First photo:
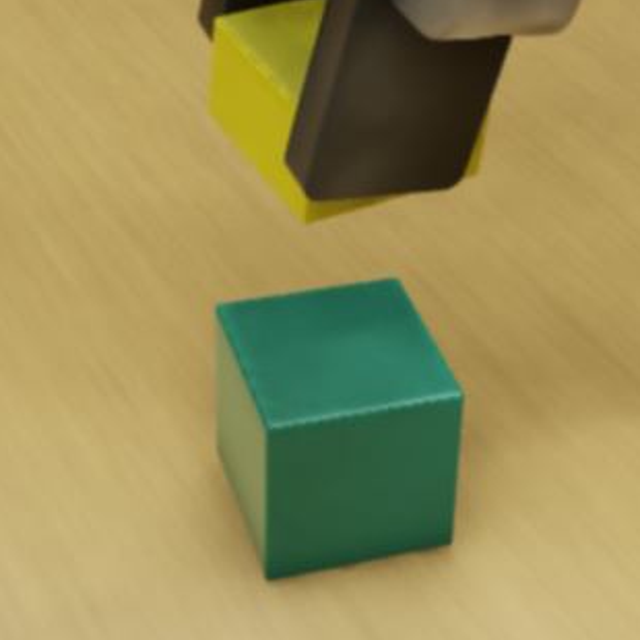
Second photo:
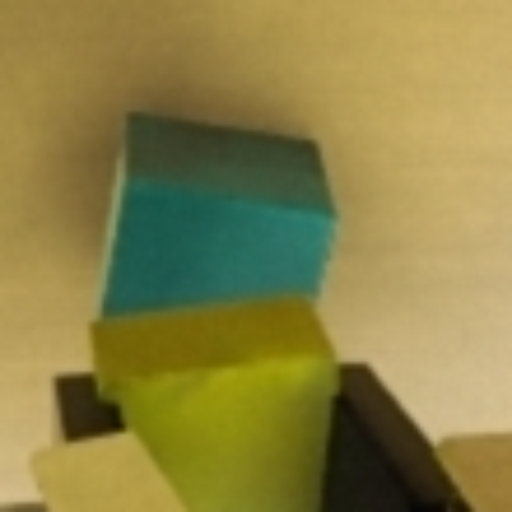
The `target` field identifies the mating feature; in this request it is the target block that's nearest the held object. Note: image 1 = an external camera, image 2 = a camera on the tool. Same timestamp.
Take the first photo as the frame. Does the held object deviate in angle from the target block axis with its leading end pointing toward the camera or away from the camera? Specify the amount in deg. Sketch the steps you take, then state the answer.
Leading end at (342, 144)
10 mm back along its center line: (350, 81)
If it were straight, that would be at (344, 76)
The difference has a component of 4.0 px toward the camera
At about 3.76 px/mm, that's 4.0 / 3.76 = 1.1 mm
Its rear end leans asin(1.1 / 10) = 6° that way, so its leading end points away from the camera
=> 6° away
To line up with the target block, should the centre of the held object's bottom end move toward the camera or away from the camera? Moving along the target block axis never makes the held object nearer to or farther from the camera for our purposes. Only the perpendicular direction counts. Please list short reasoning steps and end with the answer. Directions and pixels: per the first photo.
The first photo: leading end at (342, 144), target block at (336, 347)
The second photo: leading end at (205, 402), target block at (213, 289)
Let g be the gap along the axis, d the offset away from the first photo's camera, and s the offset to the right in the first photo
s ≈ 0.0 mm
In the first photo it looks 26.1 mm out along the axis: 0.8 g + 0.6 d = 26.1
In the second photo it looks -1.9 mm across the axis (right is positive): -0.85 d + 0.53 s = -1.9
Solving: g = 30.9 mm, d = 2.2 mm
=> toward
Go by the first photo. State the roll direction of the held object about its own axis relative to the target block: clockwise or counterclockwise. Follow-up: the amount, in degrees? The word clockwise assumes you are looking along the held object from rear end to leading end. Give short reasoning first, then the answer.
Across its leading end, its midline runs from (253, 168) to (426, 122)
Matched to the target block, that would run from (243, 153) to (436, 136)
So it's rolled about 14° counterclockwise
=> 14° counterclockwise
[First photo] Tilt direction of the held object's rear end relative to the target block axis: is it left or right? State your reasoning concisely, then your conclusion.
Leading end at (342, 144)
10 mm back along its center line: (350, 81)
If it were straight, that would be at (344, 76)
The difference has a component of 6.2 px right
At about 7.96 px/mm, that's 6.2 / 7.96 = 0.8 mm
Its rear end leans asin(0.8 / 10) = 5° that way, so its leading end points left
=> right
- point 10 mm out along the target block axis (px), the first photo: (338, 287)
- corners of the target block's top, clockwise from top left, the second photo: (123, 180), (340, 214), (297, 391), (91, 361)
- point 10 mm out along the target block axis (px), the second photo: (216, 325)
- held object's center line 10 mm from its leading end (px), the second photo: (219, 447)
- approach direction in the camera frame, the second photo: [0.09, -0.45, 0.89]
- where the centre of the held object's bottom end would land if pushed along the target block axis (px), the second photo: (199, 283)
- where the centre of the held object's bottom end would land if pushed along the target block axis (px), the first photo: (336, 337)
